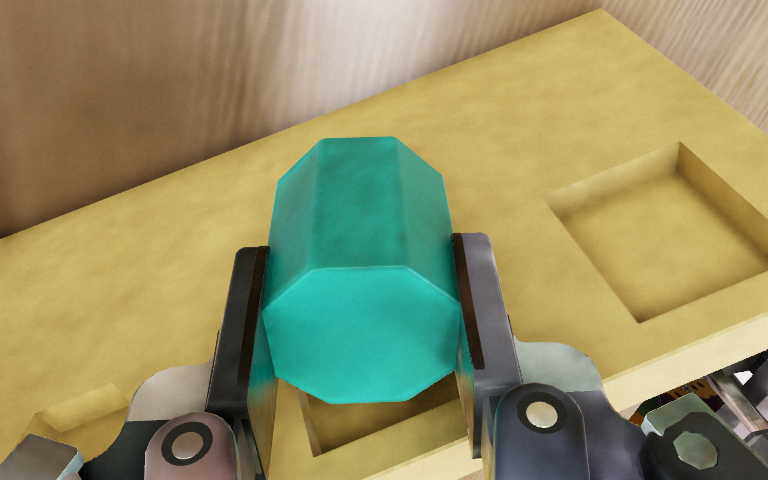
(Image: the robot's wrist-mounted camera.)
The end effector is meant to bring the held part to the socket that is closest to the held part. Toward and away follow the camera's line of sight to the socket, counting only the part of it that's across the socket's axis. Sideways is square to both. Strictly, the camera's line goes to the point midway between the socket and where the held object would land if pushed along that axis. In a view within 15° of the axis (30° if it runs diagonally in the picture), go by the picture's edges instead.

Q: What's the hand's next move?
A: Swing the held part's tail end 14° left and 3° toward the camera, pivoting on its leading end. Twist it 15° counterclockwise, as seen from its tail end. Then guide it straight in.

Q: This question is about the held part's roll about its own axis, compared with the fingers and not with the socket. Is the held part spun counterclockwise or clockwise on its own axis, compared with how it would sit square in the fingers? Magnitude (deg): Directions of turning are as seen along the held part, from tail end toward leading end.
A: clockwise, 1°

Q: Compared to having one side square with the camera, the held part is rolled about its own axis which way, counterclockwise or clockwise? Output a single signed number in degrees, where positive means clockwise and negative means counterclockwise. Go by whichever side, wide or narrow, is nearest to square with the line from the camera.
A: 1

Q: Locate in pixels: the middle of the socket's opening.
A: [372, 339]

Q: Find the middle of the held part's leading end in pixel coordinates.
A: [366, 326]

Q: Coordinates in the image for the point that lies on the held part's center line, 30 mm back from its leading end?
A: [361, 223]

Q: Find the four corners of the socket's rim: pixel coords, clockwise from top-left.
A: [275, 302], [420, 244], [491, 384], [313, 457]

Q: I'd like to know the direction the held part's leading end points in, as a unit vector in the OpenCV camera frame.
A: [0.01, 0.76, 0.65]

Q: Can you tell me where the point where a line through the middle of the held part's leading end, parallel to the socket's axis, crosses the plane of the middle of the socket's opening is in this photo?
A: [371, 338]
